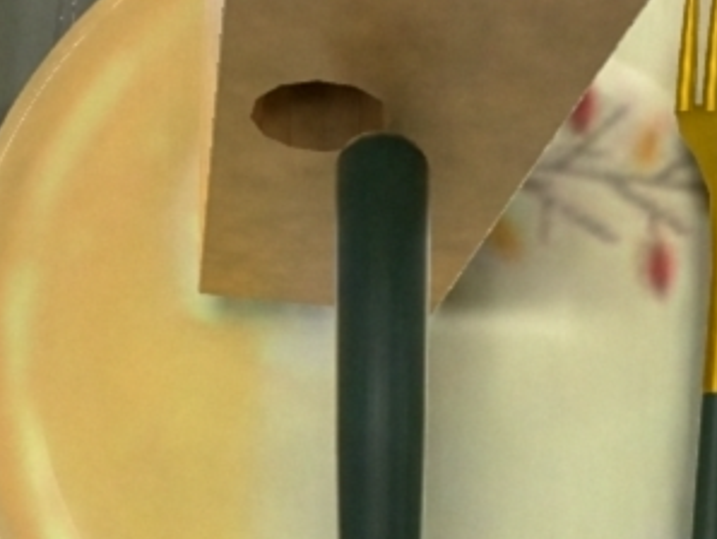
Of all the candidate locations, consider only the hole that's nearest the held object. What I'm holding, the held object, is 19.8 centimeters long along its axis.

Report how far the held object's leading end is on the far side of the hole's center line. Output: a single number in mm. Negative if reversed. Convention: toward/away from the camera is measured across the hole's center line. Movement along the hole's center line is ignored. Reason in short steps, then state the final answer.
Leading end at (383, 143), hole at (320, 118)
Gap along the axis ≈ 2.3 mm
Pushed straight in, it lands at (382, 127)
Its miss has a component of 7.1 px to the far side
Scale that way ≈ 4.1 px/mm
Offset = 7.1 / 4.1 = 1.7 mm
Final answer: 1.7

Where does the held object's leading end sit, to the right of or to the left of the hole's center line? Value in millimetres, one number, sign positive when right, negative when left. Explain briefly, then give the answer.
Leading end at (383, 143), hole at (320, 118)
Gap along the axis ≈ 2.3 mm
Pushed straight in, it lands at (382, 127)
Its miss has a component of 62.0 px right
Scale that way ≈ 7.23 px/mm
Offset = 62.0 / 7.23 = 8.6 mm
Final answer: 8.6

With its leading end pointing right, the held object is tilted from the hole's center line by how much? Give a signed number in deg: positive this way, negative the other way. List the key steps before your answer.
Leading end at (383, 143)
30 mm back along its center line: (381, 347)
If it were straight, that would be at (384, 352)
The difference has a component of 3.8 px left
At about 7.32 px/mm, that's 3.8 / 7.32 = 0.5 mm
Its rear end leans asin(0.5 / 30) = 1° that way, so its leading end points right
Final answer: 1

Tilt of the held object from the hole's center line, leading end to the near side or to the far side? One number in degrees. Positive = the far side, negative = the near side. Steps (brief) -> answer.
If it were straight, the held object would be seen about 60° from end-on
It's seen about 57° from end-on
Its rear end leans 60 - 57 = 3° to the near side, so its leading end points to the far side
Final answer: 3
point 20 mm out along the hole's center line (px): (321, 258)
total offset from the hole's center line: 8.7 mm
